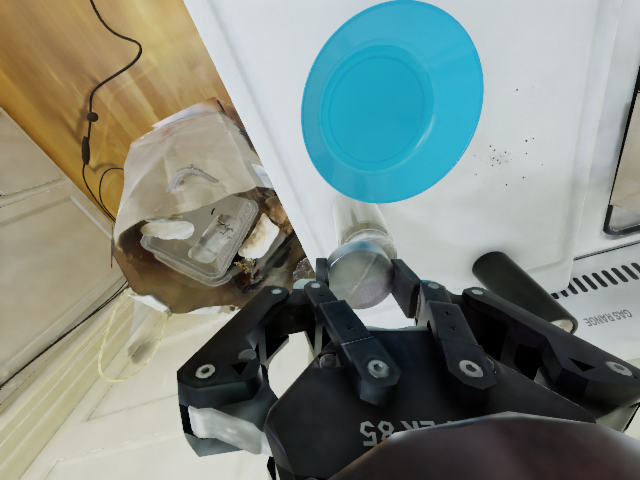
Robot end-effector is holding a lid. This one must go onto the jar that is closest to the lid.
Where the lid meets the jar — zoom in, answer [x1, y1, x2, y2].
[290, 210, 420, 340]
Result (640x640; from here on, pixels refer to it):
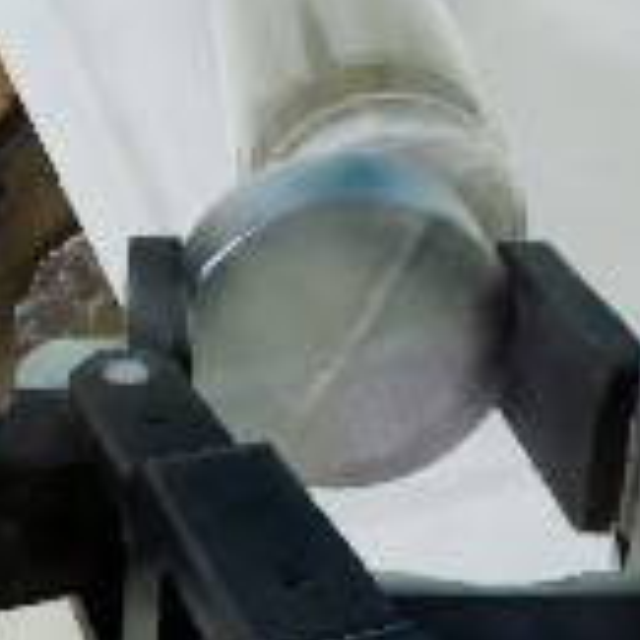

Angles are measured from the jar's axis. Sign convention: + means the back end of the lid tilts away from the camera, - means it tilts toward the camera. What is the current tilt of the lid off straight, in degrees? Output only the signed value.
-8

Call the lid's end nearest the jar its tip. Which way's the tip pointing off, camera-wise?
Away from the camera.

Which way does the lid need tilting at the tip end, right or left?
Right

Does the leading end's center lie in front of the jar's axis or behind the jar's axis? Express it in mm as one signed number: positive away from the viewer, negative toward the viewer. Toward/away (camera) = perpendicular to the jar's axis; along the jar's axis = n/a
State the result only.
0.0

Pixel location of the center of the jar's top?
(394, 246)

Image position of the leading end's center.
(329, 297)

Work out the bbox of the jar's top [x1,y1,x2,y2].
[260, 131, 530, 349]

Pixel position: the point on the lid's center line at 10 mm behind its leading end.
(341, 335)

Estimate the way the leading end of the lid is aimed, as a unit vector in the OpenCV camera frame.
[-0.02, -0.38, 0.92]

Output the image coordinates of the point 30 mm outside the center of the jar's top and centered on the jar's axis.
(438, 390)

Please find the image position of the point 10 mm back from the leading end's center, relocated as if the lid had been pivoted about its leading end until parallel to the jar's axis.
(339, 344)

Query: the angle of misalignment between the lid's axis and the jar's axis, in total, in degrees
8

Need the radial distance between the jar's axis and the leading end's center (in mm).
10.5
